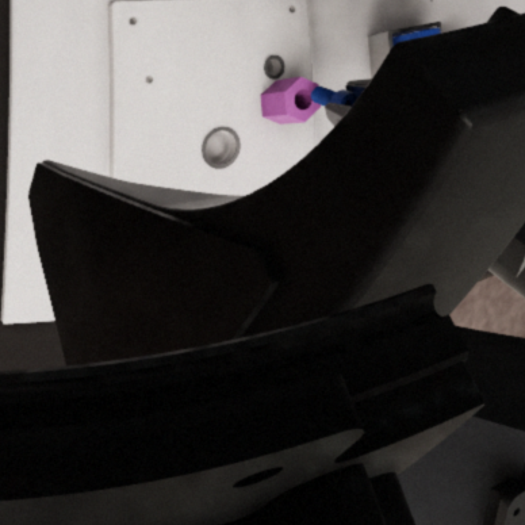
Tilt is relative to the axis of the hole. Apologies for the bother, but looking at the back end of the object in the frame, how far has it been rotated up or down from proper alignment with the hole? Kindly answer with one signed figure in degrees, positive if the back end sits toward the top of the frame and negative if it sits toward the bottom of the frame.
-16°
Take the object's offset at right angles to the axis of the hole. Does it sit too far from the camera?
Yes.
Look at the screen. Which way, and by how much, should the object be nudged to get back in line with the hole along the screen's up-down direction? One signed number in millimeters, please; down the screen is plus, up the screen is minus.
+1.7 mm
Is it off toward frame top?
Yes
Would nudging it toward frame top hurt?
Yes
